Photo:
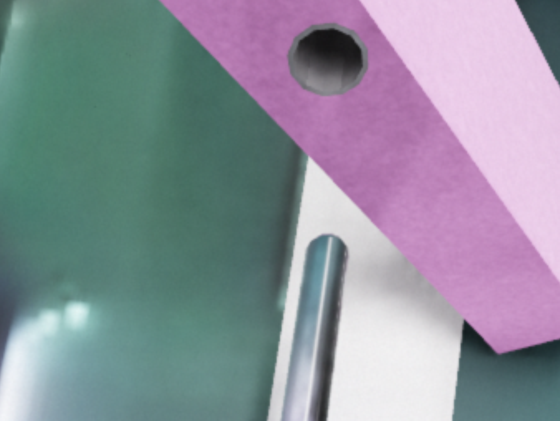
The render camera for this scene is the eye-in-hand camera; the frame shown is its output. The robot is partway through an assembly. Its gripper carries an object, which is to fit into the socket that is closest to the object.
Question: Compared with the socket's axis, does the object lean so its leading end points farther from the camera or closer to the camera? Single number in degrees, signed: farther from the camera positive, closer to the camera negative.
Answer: 4.4

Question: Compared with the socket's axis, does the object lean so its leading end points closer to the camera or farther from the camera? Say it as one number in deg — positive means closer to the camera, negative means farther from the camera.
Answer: -4.4

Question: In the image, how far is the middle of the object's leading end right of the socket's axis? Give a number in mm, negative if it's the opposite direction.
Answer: 3.3

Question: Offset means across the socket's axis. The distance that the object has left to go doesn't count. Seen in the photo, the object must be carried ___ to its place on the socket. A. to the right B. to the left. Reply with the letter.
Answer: B

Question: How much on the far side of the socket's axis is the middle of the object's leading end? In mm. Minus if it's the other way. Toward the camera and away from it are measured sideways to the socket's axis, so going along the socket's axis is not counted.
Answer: 3.6

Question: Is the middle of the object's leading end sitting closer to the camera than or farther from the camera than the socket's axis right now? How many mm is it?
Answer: Farther, 3.6 mm
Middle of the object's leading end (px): x=328, y=244
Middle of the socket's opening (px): x=327, y=61
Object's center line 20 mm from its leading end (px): x=309, y=381
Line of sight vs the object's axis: 50.1°
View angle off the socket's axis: 44.3°
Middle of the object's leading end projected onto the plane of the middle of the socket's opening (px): x=349, y=87
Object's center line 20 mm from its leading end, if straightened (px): x=309, y=387
